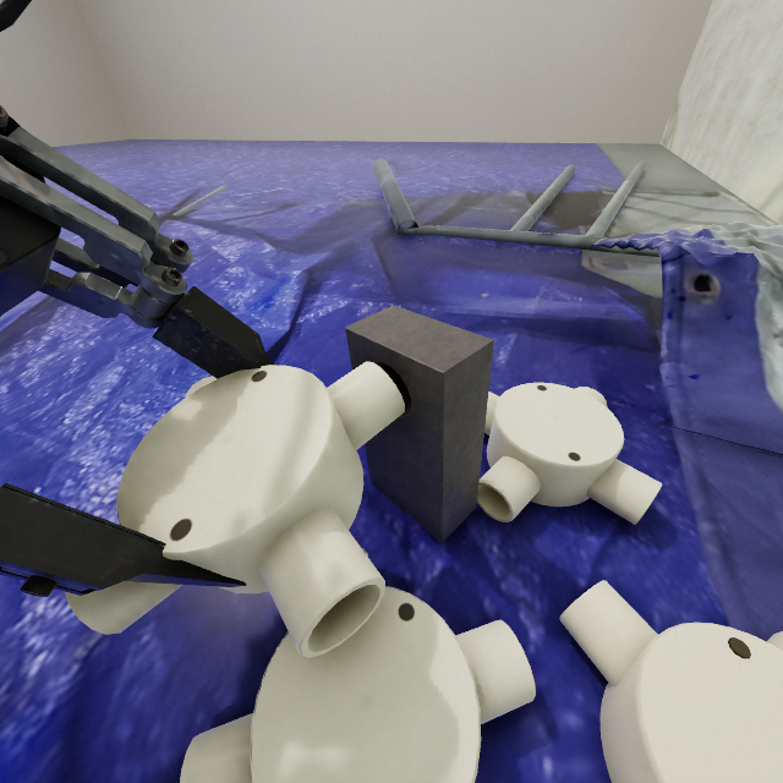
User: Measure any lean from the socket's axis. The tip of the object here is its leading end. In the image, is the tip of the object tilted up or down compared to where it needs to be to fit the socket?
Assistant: up

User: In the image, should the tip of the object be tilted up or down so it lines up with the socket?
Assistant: down

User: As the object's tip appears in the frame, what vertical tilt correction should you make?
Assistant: Tip tilted down

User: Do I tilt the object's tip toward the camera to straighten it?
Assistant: No.

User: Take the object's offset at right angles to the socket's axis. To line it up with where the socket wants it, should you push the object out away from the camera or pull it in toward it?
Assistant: Push out

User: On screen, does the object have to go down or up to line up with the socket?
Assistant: Down

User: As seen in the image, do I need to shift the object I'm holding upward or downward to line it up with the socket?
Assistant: downward

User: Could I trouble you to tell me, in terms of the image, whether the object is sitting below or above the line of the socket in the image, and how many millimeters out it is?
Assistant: Above, 1.9 mm
